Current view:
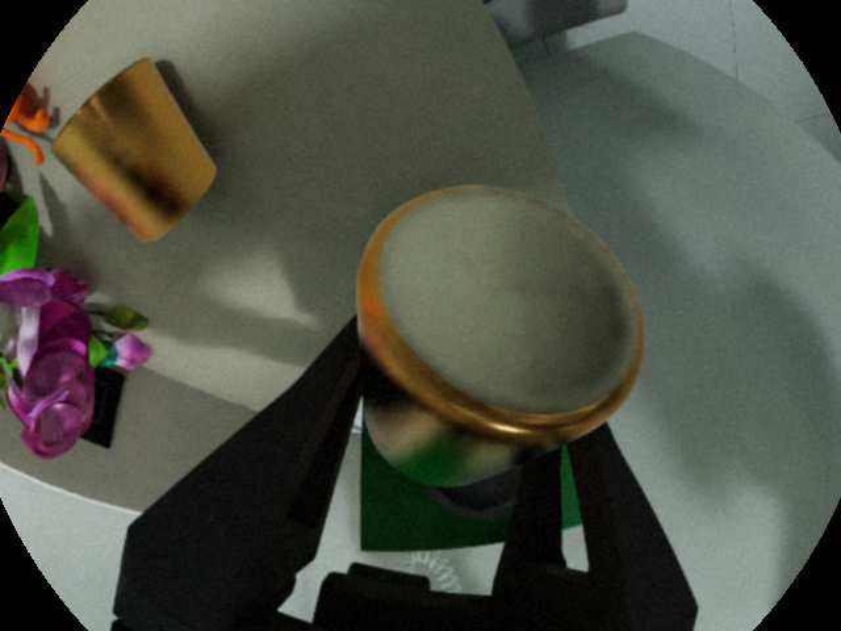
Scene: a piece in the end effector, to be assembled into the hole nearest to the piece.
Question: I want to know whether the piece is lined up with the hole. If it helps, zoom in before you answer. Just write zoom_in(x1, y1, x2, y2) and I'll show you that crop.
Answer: zoom_in(280, 200, 650, 570)
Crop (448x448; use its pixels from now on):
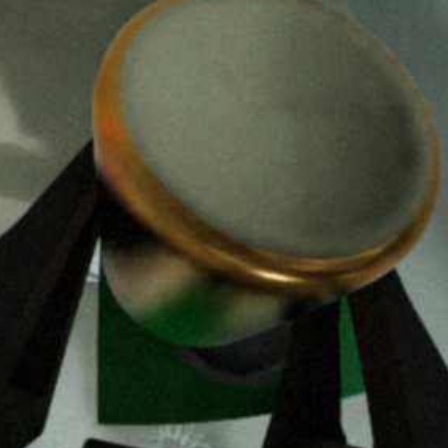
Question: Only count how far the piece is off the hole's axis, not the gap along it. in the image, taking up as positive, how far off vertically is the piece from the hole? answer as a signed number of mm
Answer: +8.4 mm
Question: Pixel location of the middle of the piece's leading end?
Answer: (202, 246)
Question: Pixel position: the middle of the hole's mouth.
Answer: (251, 297)
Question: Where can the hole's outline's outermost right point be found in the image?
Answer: (321, 293)
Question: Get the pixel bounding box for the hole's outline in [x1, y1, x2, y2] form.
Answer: [172, 224, 321, 375]
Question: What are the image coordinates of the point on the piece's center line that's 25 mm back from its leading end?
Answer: (225, 211)
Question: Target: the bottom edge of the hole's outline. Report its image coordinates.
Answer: (255, 375)
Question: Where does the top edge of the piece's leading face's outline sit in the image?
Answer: (199, 159)
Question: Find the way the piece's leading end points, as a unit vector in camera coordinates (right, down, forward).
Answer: [-0.10, 0.54, 0.84]
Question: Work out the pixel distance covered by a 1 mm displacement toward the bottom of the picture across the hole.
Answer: 2.8
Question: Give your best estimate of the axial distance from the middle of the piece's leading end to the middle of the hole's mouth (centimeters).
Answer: 3.11
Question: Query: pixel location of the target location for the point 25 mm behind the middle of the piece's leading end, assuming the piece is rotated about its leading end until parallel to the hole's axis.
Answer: (226, 209)
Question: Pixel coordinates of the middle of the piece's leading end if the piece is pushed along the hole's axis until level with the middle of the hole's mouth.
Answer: (184, 274)
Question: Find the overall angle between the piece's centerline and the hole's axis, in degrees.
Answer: 1
